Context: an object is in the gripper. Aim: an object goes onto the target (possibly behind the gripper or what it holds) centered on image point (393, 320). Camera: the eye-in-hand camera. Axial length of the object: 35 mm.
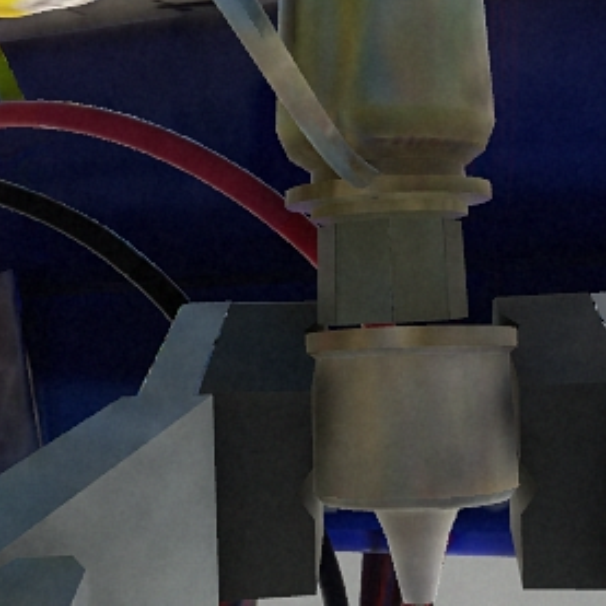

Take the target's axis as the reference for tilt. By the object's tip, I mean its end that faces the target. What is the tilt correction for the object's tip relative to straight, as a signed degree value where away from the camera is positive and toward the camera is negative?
-5°

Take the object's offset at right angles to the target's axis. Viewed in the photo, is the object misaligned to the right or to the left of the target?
Right

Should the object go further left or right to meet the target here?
left
